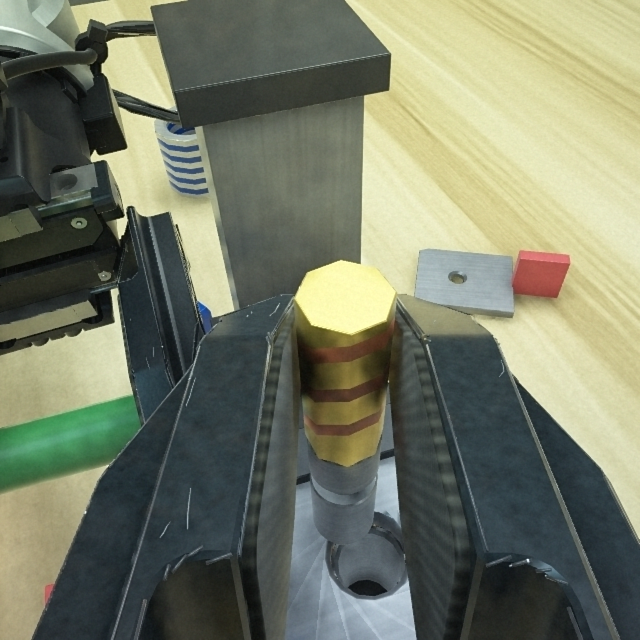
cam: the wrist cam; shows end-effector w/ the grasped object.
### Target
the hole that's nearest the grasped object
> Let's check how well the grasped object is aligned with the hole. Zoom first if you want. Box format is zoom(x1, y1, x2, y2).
zoom(230, 370, 500, 640)
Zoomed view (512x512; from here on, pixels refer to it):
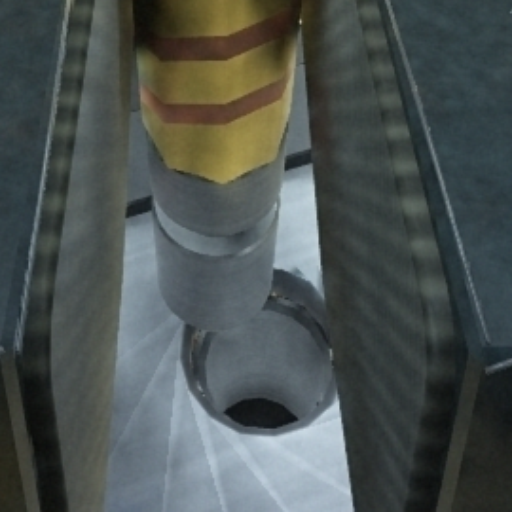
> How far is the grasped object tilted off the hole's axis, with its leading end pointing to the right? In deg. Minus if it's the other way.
-1
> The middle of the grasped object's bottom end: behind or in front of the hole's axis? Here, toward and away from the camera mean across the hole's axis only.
Behind
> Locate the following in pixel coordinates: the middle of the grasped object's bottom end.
(214, 284)
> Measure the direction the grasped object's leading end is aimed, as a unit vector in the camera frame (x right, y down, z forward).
[0.03, 0.66, 0.75]
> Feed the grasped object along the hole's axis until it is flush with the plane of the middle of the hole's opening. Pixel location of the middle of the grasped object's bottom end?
(214, 291)
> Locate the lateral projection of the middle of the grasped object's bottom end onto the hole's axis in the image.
(263, 342)
